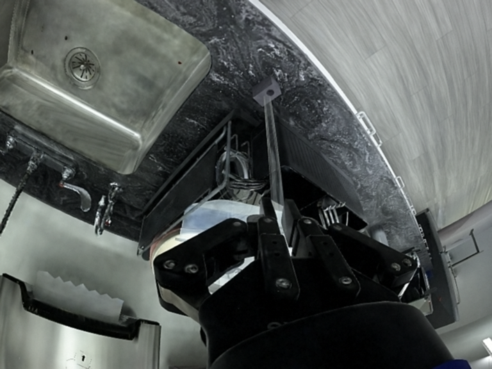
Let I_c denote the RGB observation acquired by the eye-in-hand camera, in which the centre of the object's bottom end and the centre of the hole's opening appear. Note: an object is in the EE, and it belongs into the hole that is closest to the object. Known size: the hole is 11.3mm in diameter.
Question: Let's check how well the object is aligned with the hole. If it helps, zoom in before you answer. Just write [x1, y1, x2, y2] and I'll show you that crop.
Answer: [220, 50, 320, 150]
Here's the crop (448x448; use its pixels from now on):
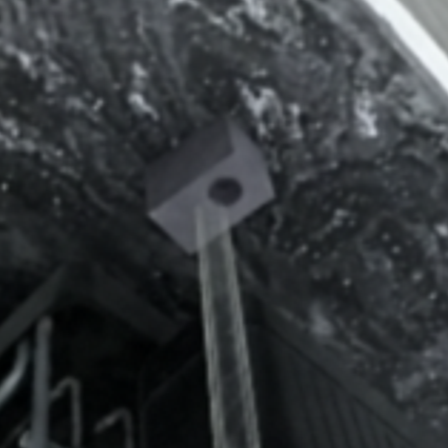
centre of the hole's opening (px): (225, 191)
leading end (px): (210, 212)
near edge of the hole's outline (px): (222, 177)
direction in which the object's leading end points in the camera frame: [0.03, -0.75, 0.66]
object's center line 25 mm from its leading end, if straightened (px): (217, 255)
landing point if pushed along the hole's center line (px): (207, 191)
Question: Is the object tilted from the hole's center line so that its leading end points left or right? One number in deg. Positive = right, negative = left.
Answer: 1.0
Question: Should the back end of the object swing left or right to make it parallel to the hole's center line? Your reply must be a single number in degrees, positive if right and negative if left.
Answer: 1.0
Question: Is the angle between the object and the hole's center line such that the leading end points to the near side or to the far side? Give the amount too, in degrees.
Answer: 5.0° to the far side
